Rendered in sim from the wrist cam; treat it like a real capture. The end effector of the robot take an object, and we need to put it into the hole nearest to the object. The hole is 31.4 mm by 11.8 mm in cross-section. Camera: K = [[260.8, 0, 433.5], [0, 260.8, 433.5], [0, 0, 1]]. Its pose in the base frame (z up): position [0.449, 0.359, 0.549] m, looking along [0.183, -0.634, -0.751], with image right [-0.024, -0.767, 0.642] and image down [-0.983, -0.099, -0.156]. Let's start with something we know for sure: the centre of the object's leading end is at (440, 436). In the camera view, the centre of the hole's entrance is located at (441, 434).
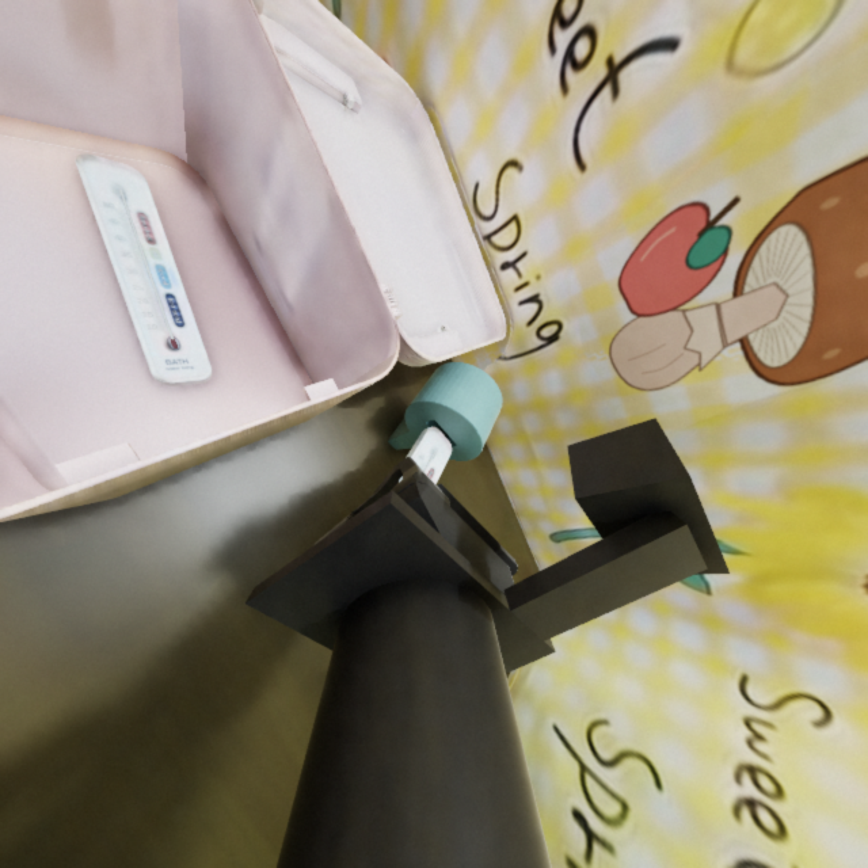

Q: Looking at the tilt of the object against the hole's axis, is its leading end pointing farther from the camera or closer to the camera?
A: Farther

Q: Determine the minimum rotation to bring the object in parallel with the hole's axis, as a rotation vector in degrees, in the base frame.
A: [-3, -4, 1]

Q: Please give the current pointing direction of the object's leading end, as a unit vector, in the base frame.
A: [0.78, -0.62, -0.09]

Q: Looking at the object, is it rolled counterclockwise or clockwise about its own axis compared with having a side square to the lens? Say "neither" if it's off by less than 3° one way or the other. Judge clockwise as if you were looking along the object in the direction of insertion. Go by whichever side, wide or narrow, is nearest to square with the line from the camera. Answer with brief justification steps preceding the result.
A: Across its leading end, its midline runs from (432, 426) to (448, 444)
Square to the camera, that would run from (428, 429) to (451, 442)
So it's rolled about 28° clockwise
Final answer: Clockwise

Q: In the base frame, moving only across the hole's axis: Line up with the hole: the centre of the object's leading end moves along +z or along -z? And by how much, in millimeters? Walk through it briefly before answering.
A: Move right ≈ -0.1 mm, along [-0.53, -0.69, 0.49]
Move farther from the camera ≈ -2.0 mm, along [-0.30, -0.39, -0.87]
z: -0.1 × 0.49 + -2.0 × -0.87 = 1.7 mm
Final answer: +z, 1.7 mm

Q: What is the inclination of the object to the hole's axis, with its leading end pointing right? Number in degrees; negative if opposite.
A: -1

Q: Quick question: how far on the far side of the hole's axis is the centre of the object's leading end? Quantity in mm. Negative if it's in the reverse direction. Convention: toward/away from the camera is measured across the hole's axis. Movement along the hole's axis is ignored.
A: 2.0

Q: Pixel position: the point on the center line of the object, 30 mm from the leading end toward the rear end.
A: (425, 463)

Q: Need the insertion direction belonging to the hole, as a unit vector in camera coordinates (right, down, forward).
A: [0.45, -0.72, 0.53]

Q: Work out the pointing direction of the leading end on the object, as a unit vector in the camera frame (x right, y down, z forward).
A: [0.40, -0.69, 0.60]

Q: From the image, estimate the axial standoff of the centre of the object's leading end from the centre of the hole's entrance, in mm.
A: 0.8 mm

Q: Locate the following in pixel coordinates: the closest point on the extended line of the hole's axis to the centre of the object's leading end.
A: (441, 434)
